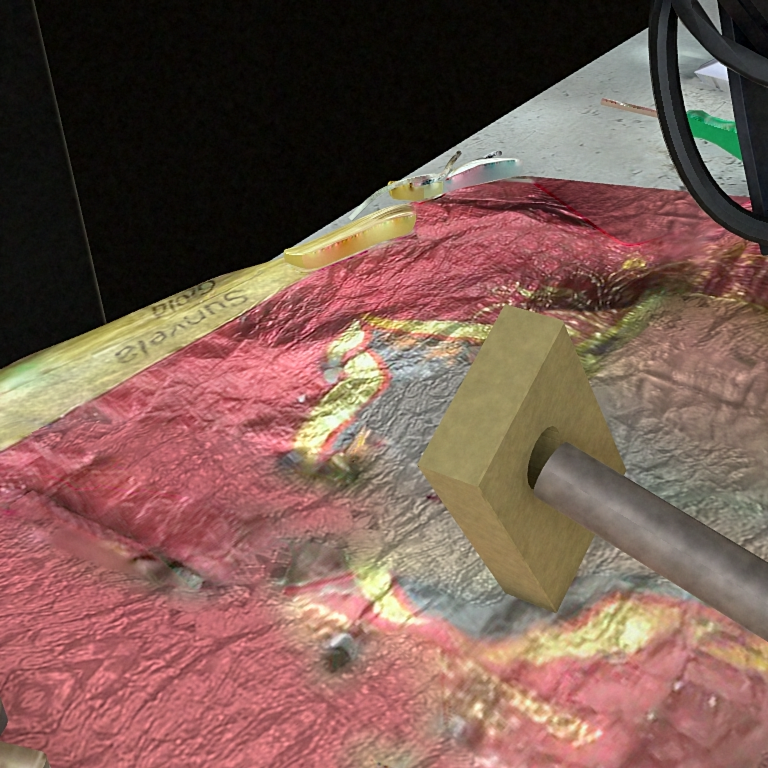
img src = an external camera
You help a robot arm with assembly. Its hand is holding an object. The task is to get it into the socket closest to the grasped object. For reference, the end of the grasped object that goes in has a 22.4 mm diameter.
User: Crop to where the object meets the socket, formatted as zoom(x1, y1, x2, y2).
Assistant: zoom(390, 340, 710, 660)
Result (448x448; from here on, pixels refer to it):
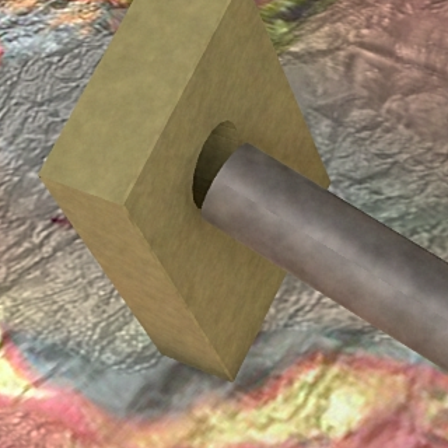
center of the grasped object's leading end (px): (226,181)
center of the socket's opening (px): (215,165)
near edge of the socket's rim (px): (197,158)
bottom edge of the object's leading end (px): (203,219)
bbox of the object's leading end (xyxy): [200, 142, 251, 219]
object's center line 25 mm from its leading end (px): (311,233)
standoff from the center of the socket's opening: 0.59 cm
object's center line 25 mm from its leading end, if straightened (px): (316,212)
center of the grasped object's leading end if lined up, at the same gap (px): (236,172)
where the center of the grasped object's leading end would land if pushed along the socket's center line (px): (205,174)
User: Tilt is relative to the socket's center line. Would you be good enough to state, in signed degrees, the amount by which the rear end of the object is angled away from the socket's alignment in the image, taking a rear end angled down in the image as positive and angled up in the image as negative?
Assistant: +12°
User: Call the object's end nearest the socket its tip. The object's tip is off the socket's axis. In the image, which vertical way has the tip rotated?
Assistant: Up
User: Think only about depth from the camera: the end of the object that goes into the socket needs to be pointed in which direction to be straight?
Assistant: Away from the camera
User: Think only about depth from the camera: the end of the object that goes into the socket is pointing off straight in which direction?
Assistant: Toward the camera
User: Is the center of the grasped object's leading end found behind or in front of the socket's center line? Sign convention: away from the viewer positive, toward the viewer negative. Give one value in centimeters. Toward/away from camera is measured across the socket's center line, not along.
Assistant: -0.42
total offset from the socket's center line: 0.51 cm
